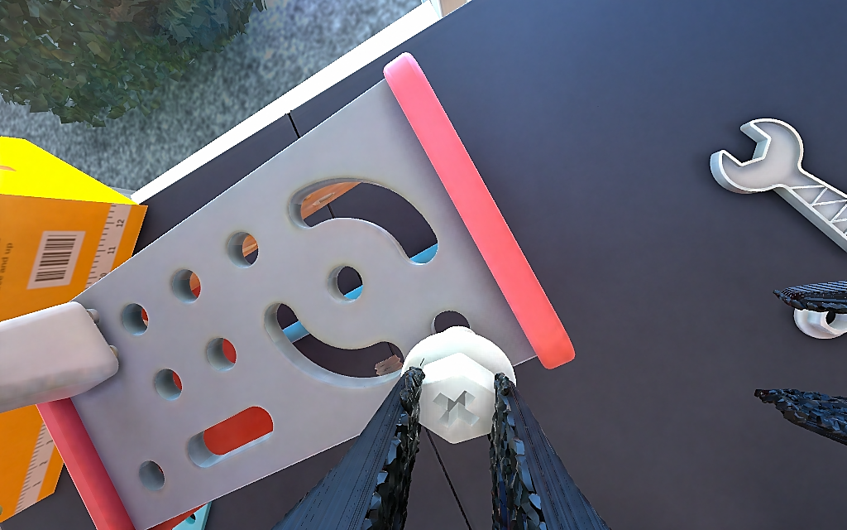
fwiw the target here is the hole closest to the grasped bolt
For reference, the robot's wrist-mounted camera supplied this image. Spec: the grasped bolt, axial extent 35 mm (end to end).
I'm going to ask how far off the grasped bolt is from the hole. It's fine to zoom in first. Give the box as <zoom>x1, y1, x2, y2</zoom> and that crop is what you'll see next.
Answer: <zoom>410, 300, 560, 450</zoom>
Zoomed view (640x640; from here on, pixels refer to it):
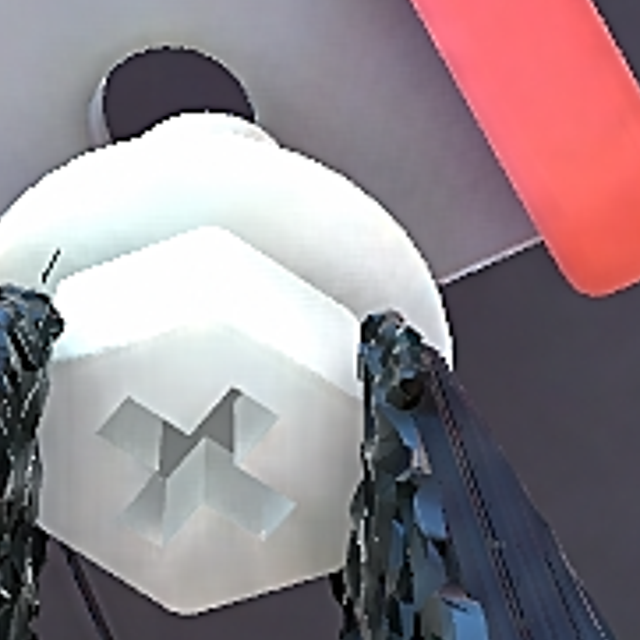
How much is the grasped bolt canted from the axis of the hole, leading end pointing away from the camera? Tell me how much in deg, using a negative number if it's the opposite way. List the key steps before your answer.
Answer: If it were straight, the grasped bolt would be seen about 18° from end-on
It's seen about 30° from end-on
Its tail end leans 30 - 18 = 12° away from the camera, so its leading end points toward the camera
Answer: -12
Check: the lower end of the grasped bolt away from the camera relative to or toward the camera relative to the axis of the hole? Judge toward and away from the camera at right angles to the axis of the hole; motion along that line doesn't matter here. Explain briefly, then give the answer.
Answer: Leading end at (211, 176), hole at (170, 131)
Gap along the axis ≈ 4.6 mm
Pushed straight in, it lands at (215, 161)
Its miss has a component of 12.8 px away from the camera
Scale that way ≈ 10.68 px/mm
Offset = 12.8 / 10.68 = 1.2 mm
Answer: away
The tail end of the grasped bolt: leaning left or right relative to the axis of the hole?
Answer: right
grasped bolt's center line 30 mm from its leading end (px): (204, 408)
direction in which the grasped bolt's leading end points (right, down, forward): [0.13, -0.28, 0.95]
